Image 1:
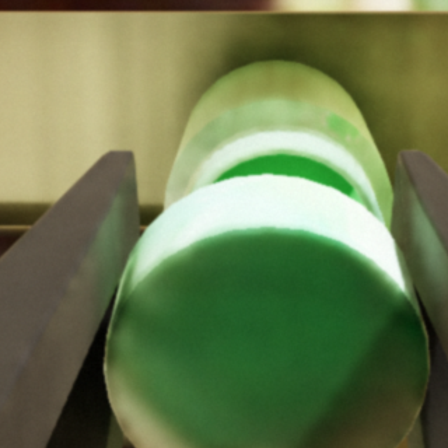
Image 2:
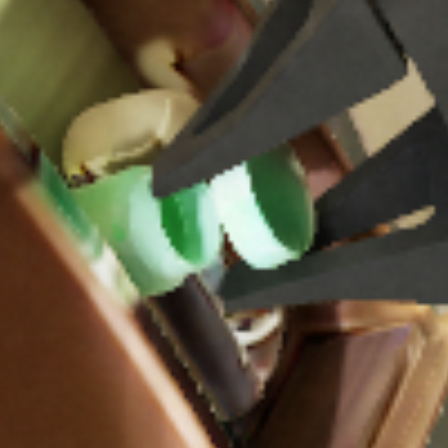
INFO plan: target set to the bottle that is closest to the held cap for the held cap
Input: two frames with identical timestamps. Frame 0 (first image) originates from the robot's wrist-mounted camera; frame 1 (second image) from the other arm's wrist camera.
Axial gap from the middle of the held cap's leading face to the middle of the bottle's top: 17.6 mm
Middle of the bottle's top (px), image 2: (190, 216)
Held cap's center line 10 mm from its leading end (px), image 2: (278, 189)
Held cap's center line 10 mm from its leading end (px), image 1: (267, 367)
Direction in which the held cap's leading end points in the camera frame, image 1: [-0.01, -0.28, 0.96]
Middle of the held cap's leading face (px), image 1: (266, 307)
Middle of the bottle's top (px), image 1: (280, 247)
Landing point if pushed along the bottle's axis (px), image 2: (194, 222)

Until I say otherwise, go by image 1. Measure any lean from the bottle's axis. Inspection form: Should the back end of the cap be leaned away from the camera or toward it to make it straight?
The back end should be leaned 10° toward the camera.
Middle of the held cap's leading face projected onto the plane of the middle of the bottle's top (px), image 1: (265, 247)
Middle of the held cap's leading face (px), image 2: (246, 204)
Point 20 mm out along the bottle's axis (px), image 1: (284, 316)
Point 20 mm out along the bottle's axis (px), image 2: (249, 196)
